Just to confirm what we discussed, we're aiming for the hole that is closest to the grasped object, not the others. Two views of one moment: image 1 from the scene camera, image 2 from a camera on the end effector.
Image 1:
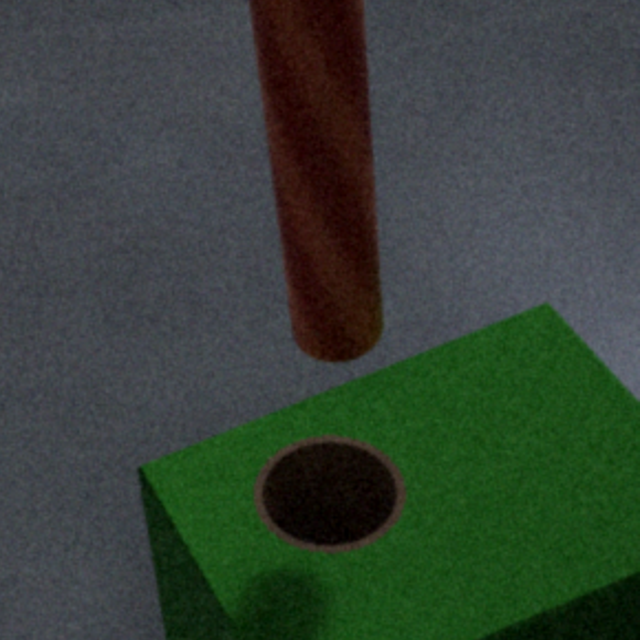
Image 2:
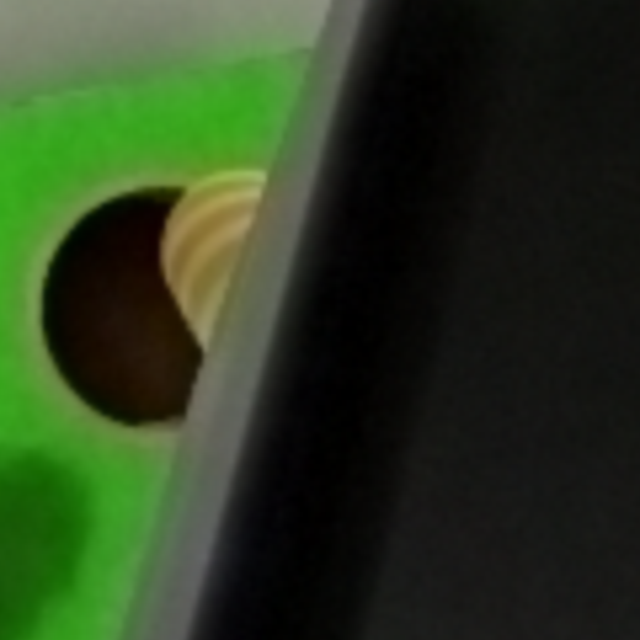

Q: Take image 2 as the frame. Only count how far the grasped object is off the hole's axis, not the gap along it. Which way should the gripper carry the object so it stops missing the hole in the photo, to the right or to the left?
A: It should carry it to the left.
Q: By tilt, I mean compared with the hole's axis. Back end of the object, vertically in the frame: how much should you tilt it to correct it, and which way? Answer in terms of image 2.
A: 4°, up
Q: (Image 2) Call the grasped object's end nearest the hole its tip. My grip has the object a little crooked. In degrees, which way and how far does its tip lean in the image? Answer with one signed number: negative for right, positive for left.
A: -4°
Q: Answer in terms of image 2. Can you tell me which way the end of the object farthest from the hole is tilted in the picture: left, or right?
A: Left
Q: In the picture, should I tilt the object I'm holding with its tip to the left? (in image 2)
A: Yes
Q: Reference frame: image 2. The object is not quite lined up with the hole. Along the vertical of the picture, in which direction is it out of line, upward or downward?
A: Upward
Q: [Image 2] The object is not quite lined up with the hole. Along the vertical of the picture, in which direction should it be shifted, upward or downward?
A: Downward
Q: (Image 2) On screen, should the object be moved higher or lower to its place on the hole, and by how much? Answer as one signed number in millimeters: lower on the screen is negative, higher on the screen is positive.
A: -2.8 mm
